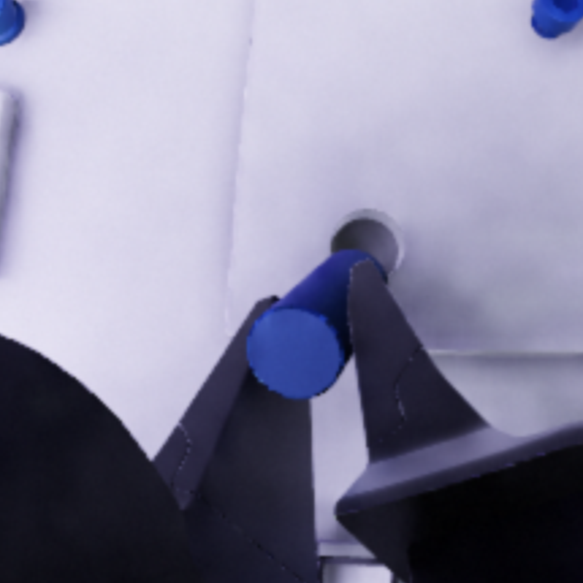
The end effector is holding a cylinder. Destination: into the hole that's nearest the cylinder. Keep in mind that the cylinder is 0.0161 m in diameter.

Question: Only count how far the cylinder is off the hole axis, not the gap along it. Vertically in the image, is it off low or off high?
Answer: Low

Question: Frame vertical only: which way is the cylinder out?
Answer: Toward the bottom

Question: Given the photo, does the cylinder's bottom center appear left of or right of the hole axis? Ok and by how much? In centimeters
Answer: left, 0.37 cm

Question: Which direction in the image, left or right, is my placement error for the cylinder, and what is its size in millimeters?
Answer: Left, 3.7 mm

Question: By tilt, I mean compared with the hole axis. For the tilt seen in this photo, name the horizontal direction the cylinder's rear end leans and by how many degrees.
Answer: Left, 13°

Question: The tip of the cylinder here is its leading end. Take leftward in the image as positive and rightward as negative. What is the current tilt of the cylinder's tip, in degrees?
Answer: -13°

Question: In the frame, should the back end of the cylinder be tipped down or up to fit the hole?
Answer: up
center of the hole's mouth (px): (368, 245)
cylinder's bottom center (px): (352, 284)
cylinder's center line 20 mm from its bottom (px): (333, 307)
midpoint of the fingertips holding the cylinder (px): (319, 300)
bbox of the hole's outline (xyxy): [330, 209, 404, 282]
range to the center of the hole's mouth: 17.3 cm

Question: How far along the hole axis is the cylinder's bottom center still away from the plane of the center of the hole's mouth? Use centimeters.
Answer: Can't tell exactly when looking along the axis: probably 0.00 to 1.00 cm. A side view would help.
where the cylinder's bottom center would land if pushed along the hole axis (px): (351, 285)
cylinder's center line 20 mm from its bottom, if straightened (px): (356, 278)
